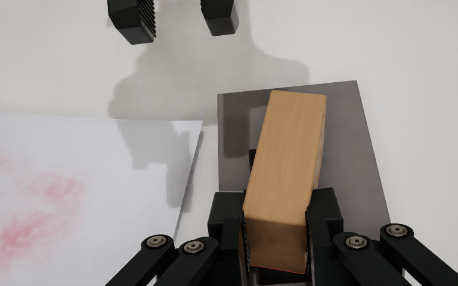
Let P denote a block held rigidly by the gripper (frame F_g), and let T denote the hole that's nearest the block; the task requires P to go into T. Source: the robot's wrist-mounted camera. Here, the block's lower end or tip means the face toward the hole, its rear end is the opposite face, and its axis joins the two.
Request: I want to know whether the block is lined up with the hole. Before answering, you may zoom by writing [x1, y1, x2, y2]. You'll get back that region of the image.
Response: [150, 56, 380, 286]
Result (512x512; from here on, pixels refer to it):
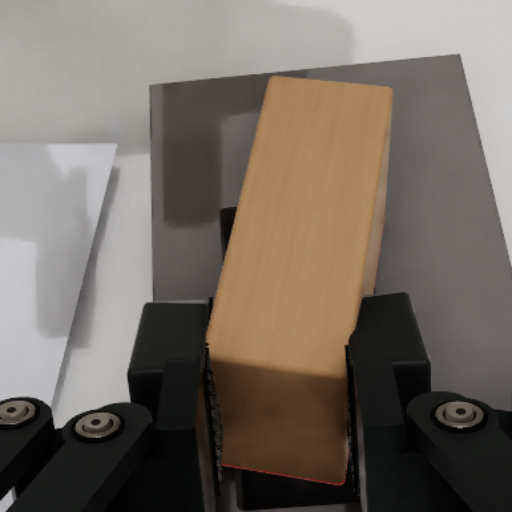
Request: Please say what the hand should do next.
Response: Roll the block 14° anticlockwise, as seen from its rear end. Then push it straight in.
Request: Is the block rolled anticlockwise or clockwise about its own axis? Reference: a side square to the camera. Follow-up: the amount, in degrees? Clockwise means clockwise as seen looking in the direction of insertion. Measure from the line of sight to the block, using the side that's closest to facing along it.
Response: clockwise, 10°
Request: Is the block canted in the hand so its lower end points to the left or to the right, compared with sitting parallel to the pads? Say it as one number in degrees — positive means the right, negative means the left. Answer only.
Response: 0
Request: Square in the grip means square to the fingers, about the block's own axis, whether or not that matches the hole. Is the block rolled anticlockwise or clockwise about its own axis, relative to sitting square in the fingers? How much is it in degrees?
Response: clockwise, 12°
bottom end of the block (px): (306, 333)
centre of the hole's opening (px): (304, 339)
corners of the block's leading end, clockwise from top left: (275, 202), (385, 216), (343, 488), (217, 466)
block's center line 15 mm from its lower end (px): (305, 275)
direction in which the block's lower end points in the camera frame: [0.10, 0.61, 0.79]
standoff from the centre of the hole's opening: 1.2 mm
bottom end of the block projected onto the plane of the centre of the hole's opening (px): (307, 337)
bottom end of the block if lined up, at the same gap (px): (303, 335)
